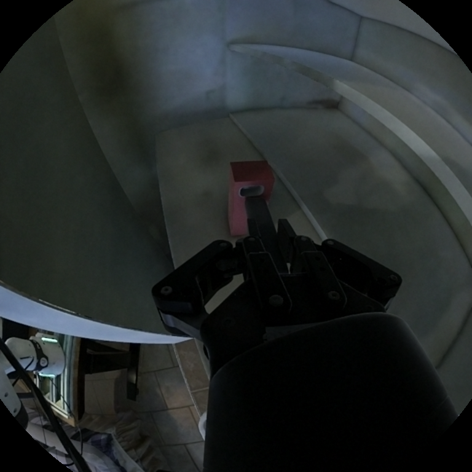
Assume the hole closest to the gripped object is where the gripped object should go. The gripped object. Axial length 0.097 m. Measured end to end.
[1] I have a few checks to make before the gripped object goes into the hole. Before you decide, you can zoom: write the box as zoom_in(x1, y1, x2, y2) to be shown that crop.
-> zoom_in(200, 170, 310, 280)
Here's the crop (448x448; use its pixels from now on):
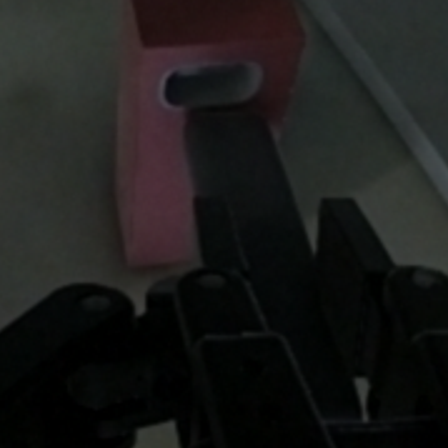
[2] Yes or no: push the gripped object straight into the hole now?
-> No. Tilt the gripped object's tail end 11 deg away from the camera, pivoting on its leading end. Shift the gripped object 14.1 mm toward the camera. Then slide it straight in.
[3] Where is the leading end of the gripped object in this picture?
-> [222, 125]
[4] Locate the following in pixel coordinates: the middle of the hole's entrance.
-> [211, 85]
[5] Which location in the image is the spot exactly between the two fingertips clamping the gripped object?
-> [273, 241]
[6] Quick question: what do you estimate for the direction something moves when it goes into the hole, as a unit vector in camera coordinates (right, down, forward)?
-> [-0.16, -0.86, 0.49]
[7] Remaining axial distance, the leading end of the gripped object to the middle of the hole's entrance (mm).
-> 2.6 mm
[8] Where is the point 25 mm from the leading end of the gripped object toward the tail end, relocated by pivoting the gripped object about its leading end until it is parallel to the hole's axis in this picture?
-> [244, 200]
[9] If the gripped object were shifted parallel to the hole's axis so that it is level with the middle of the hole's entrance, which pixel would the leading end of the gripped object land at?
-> [220, 118]
